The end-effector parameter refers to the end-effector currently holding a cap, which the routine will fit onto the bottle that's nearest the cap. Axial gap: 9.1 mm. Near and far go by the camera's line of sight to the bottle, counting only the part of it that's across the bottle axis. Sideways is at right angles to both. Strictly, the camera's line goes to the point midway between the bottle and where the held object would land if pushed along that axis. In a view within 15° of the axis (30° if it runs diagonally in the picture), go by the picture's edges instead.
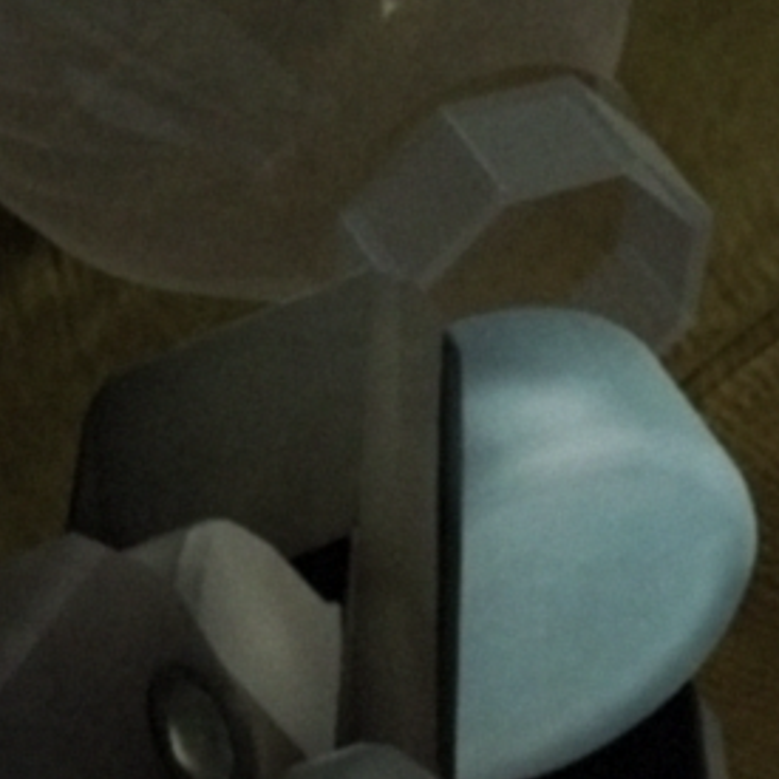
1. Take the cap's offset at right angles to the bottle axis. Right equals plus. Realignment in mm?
11.5 mm
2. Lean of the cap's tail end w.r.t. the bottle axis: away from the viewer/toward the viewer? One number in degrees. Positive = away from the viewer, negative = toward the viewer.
-1
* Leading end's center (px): (457, 494)
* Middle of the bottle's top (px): (552, 314)
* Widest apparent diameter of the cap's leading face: 476 px
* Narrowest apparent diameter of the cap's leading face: 302 px
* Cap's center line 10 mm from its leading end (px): (526, 602)
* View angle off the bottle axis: 49°
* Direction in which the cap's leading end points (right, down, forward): [-0.41, -0.69, 0.60]
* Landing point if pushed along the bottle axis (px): (398, 402)
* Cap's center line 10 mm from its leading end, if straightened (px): (527, 602)
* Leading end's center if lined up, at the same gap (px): (617, 402)
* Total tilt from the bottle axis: 1°
